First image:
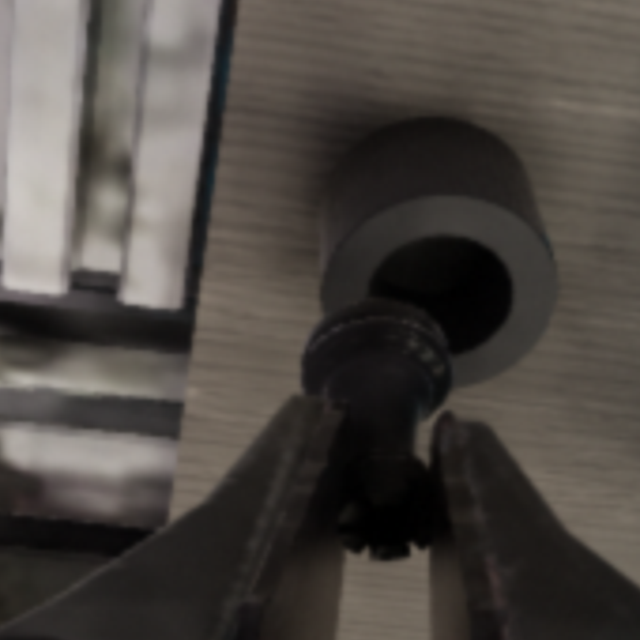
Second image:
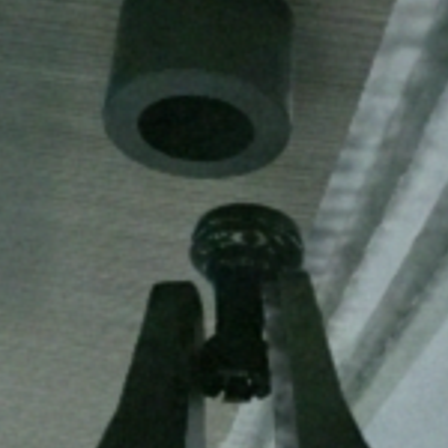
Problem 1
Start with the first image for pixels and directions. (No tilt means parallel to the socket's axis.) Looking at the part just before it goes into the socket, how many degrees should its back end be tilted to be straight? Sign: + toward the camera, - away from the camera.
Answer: +6.1°
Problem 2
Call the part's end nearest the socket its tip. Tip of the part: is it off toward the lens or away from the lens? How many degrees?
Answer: Toward the lens, 6.1°
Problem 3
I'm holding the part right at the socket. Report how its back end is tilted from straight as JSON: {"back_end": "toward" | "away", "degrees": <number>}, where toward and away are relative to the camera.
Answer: {"back_end": "away", "degrees": 6.1}
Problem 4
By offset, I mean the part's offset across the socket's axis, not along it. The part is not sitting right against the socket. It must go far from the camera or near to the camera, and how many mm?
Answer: Far from the camera, by 5 mm.
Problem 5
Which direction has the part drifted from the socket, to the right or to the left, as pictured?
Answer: It has drifted to the left.
